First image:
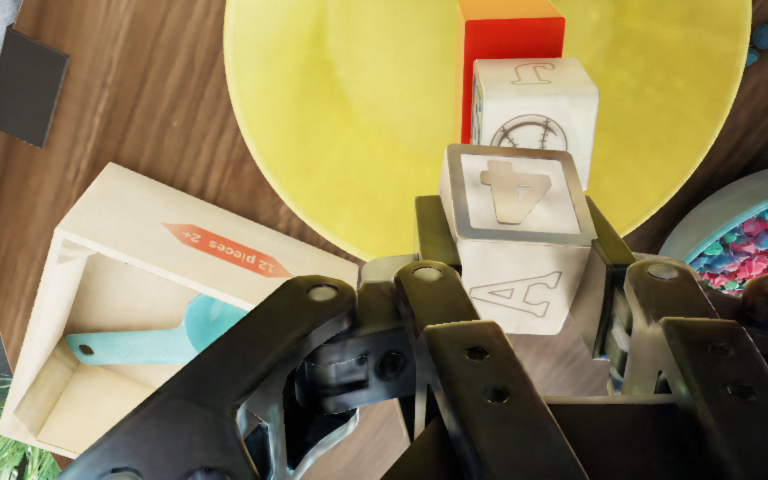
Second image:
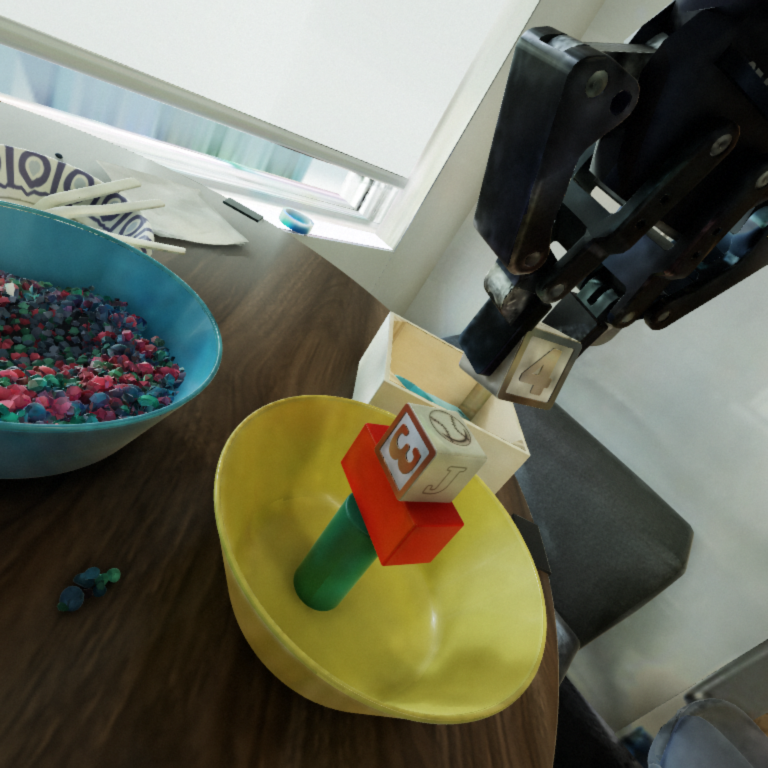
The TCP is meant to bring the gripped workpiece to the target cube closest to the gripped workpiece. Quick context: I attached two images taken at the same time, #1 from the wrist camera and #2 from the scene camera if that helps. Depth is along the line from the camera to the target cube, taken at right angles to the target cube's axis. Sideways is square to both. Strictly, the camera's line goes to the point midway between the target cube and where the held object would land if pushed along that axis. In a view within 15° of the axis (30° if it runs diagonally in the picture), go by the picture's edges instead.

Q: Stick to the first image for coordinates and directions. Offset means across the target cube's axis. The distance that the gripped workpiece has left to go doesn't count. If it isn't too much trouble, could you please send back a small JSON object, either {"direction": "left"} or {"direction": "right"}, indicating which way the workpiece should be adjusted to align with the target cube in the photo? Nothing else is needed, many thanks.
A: {"direction": "right"}
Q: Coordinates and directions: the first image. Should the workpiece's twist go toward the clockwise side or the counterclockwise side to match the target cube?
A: counterclockwise
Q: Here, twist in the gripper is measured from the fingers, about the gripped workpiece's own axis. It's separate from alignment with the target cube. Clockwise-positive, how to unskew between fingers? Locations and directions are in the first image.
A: -5°
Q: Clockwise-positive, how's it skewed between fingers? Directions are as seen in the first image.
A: +5°
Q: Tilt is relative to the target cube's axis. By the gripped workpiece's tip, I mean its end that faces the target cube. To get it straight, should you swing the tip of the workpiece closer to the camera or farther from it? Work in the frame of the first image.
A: farther
